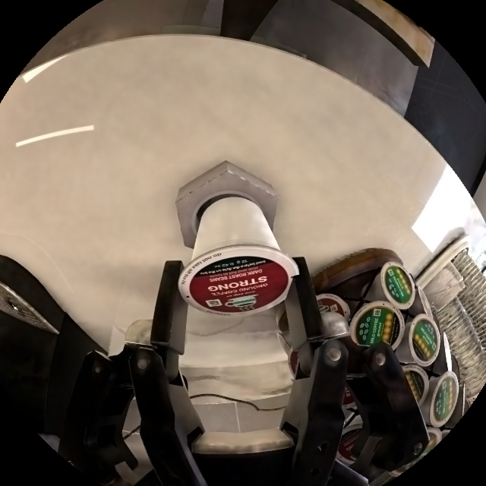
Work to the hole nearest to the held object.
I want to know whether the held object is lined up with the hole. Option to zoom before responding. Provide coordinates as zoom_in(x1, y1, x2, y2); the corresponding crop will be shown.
zoom_in(130, 110, 320, 300)
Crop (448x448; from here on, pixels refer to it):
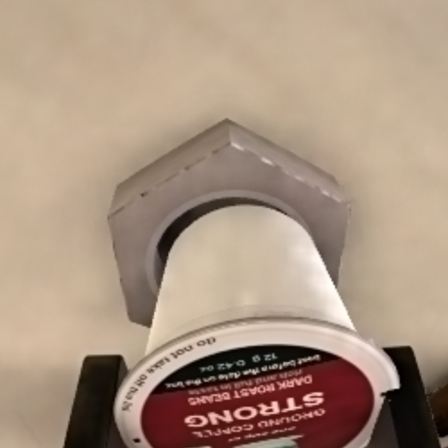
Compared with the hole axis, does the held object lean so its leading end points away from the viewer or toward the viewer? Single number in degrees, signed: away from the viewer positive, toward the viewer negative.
-1
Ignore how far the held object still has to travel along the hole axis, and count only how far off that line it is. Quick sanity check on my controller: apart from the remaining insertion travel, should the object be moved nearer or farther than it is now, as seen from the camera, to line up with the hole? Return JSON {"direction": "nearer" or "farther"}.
{"direction": "farther"}
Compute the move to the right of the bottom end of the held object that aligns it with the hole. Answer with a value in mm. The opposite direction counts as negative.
-2
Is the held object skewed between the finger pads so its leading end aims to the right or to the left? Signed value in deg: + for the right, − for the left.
-3
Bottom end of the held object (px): (241, 267)
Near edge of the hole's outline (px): (222, 197)
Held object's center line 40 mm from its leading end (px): (257, 404)
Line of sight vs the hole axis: 37°
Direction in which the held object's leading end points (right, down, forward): [-0.11, -0.68, 0.72]
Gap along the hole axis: 3 mm
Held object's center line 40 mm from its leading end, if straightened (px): (262, 402)
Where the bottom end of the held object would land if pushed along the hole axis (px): (240, 259)
